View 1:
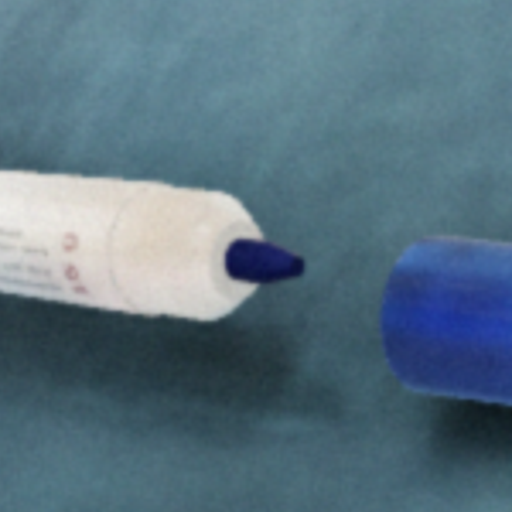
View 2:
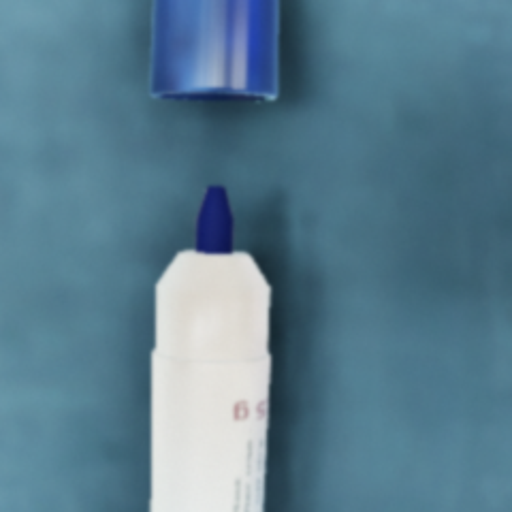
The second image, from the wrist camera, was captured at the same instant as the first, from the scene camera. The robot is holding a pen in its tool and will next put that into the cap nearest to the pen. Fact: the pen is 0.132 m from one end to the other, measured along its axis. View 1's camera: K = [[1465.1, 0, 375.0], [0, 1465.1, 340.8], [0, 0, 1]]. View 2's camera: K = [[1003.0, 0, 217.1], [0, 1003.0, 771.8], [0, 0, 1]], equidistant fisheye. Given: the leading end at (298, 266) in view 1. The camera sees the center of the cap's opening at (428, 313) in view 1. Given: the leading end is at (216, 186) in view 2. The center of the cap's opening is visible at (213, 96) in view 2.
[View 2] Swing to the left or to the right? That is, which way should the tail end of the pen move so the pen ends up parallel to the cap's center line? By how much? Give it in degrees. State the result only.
right, 1 deg
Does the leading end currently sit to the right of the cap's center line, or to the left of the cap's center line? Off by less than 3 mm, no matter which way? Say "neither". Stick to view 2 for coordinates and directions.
neither
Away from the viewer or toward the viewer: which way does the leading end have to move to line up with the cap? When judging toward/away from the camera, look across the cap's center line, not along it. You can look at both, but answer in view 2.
away
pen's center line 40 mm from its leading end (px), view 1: (40, 235)
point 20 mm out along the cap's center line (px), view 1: (276, 295)
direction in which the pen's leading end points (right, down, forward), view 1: [0.77, 0.12, -0.63]
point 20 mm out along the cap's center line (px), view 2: (210, 253)
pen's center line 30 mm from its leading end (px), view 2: (209, 430)
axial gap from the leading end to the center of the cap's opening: 11 mm
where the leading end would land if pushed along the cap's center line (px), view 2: (218, 92)
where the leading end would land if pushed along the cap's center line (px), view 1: (388, 275)
